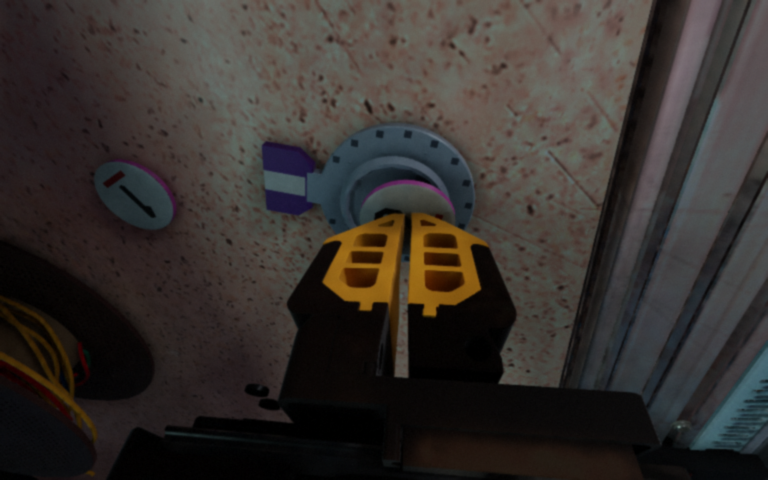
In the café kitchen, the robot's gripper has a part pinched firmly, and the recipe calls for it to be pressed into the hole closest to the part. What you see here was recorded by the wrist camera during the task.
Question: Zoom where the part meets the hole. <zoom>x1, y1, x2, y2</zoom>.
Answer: <zoom>340, 110, 560, 330</zoom>
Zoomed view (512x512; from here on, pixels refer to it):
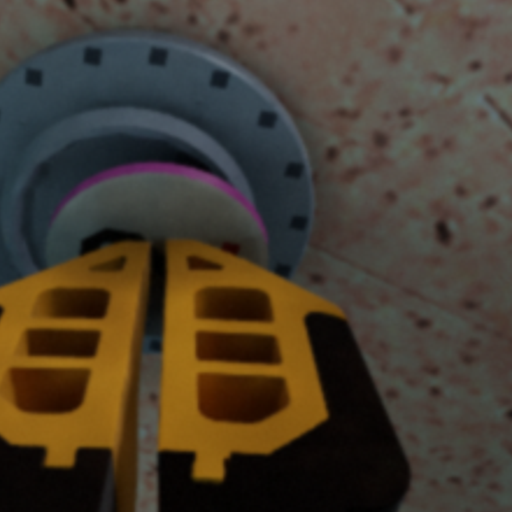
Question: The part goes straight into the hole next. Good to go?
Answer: Not yet. Tilt the part's rear end 9 degrees to the near side, pivoting on its leading end. Move the part 6.2 mm left and 2.8 mm to the far side. Then push it straight in.
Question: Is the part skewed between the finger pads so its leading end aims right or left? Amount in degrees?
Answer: Hard to tell from this view: probably between 3 degrees left and 25 degrees right. A closer look or another angle would help.
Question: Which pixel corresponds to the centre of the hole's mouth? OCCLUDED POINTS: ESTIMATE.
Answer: (124, 238)
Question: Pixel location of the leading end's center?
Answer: (156, 250)
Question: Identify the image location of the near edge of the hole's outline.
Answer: (138, 137)
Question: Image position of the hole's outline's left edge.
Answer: (15, 222)
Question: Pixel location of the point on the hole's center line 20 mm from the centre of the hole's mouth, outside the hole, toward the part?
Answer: (113, 300)
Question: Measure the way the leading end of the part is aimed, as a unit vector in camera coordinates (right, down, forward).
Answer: [0.10, -0.72, 0.69]
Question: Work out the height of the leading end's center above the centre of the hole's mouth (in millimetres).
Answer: 6.8
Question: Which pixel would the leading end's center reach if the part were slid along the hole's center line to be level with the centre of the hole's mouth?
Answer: (158, 230)
